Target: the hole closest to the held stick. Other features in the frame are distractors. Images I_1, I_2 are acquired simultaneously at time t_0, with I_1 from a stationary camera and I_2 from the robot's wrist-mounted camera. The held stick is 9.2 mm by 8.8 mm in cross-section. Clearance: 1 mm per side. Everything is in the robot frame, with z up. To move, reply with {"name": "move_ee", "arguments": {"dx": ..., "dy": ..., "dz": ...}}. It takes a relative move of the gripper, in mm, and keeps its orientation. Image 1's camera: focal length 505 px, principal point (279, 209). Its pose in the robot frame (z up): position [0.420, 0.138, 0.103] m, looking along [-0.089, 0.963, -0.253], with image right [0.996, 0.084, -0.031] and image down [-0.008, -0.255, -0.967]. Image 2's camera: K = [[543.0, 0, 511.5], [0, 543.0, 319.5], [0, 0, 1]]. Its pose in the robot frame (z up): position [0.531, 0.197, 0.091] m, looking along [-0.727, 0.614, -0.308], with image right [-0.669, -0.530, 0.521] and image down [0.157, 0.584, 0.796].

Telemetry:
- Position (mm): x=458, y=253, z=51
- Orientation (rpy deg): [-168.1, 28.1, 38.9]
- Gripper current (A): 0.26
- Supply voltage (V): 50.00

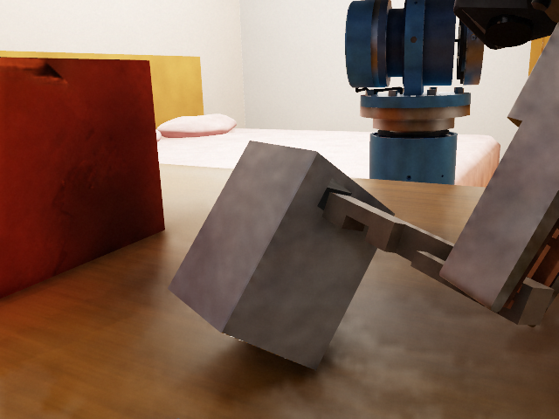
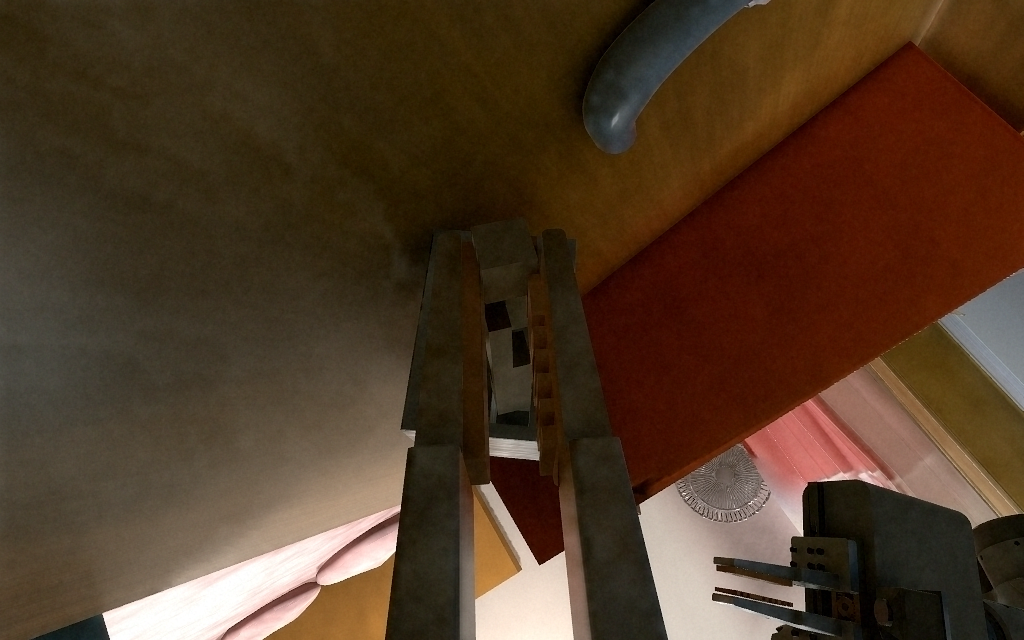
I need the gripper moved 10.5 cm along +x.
{"name": "move_ee", "arguments": {"dx": 105, "dy": 0, "dz": 0}}
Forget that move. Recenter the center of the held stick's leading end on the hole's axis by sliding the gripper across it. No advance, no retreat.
{"name": "move_ee", "arguments": {"dx": 1, "dy": 1, "dz": 2}}
